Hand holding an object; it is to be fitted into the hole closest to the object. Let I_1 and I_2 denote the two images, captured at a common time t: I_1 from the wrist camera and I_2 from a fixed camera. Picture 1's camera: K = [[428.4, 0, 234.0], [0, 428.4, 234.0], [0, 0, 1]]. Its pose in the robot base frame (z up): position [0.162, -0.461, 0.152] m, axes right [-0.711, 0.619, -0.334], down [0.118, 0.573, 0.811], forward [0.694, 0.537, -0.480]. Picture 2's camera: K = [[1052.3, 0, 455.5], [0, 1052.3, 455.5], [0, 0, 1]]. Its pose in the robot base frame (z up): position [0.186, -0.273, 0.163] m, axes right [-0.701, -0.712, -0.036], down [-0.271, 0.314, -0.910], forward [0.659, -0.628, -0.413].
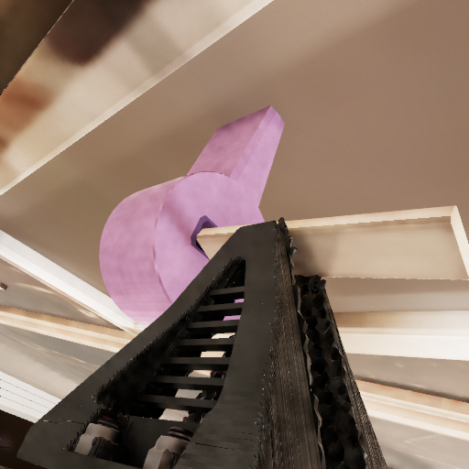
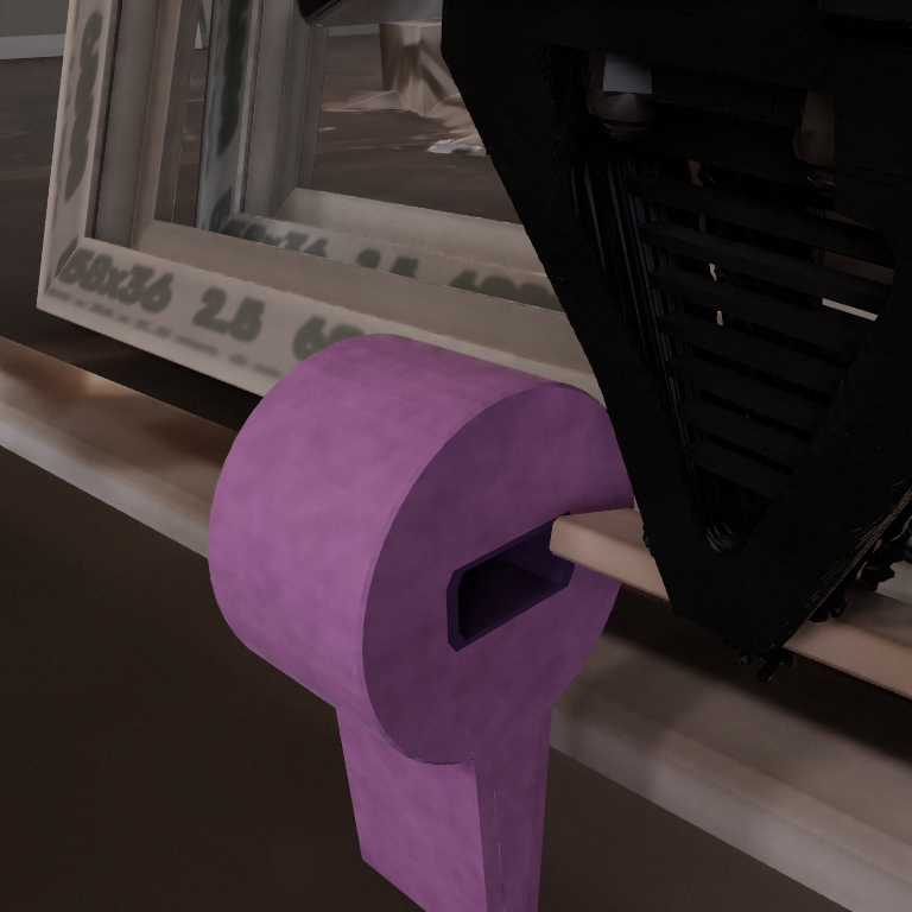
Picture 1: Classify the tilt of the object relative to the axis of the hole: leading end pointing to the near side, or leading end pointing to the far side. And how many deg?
0°
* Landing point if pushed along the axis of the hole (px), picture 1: (197, 254)
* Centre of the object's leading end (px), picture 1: (212, 252)
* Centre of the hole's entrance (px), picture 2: (514, 579)
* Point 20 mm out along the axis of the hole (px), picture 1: (259, 243)
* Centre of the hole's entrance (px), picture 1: (220, 249)
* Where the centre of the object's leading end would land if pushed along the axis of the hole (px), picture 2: (550, 513)
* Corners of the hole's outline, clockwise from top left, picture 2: (457, 575), (566, 518), (565, 581), (459, 643)
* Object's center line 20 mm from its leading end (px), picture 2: (704, 572)
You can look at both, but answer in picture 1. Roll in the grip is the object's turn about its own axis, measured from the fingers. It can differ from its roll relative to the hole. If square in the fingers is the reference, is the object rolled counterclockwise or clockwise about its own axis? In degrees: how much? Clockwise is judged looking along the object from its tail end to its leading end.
16° clockwise
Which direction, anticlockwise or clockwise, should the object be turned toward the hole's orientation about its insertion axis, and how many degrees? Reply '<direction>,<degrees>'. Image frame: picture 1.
anticlockwise,15
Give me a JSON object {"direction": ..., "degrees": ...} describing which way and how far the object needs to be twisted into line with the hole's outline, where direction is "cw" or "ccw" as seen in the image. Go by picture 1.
{"direction": "ccw", "degrees": 15}
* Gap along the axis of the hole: 8.0 mm
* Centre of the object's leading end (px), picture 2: (591, 530)
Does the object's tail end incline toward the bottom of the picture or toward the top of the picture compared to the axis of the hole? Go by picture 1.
Down
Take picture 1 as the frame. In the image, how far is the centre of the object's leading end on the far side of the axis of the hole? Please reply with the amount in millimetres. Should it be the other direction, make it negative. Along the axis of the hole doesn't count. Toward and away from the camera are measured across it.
-11.5
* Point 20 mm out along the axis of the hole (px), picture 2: (620, 629)
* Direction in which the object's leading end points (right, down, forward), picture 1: [-0.71, 0.05, 0.70]
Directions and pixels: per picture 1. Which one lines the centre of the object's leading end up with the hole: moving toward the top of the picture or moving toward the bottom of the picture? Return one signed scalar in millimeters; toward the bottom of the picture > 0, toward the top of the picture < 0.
-0.7
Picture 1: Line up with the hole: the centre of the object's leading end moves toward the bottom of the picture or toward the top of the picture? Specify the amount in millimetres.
0.7 mm up
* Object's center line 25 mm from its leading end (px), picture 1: (267, 250)
